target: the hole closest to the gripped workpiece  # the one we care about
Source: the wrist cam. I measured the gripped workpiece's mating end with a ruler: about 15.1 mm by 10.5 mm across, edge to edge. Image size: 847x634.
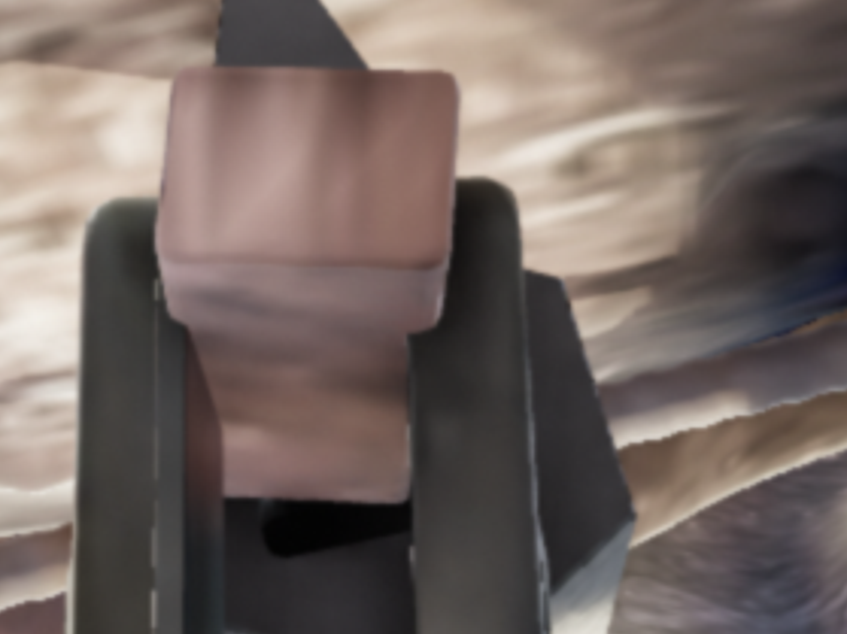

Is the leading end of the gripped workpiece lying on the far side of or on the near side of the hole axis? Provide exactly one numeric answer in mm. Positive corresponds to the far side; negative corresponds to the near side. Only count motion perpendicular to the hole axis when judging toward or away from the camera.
0
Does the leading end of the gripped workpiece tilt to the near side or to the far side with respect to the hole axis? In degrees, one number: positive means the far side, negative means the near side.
8
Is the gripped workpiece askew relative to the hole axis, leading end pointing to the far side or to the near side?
far side
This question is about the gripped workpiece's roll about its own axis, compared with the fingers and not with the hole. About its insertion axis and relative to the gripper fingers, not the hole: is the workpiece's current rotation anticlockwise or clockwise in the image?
clockwise
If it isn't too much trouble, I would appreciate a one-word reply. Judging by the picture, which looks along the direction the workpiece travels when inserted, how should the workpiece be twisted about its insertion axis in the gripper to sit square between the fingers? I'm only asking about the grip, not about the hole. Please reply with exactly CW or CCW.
CCW
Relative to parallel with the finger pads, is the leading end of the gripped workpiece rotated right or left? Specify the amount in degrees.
left, 2°
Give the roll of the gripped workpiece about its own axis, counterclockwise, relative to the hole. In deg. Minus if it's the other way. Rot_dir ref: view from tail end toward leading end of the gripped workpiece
-15
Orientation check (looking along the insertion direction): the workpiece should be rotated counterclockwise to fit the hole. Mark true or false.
True
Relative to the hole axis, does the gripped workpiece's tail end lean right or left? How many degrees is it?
right, 1°
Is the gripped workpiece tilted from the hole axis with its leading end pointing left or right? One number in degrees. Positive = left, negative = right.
1
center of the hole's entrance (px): (377, 437)
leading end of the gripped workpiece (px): (309, 432)
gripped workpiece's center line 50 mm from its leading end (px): (295, 183)
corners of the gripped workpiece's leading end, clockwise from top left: (211, 358), (414, 368), (410, 509), (202, 498)
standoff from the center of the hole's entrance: 3 mm
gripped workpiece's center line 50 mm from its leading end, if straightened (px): (276, 66)
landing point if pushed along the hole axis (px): (310, 446)
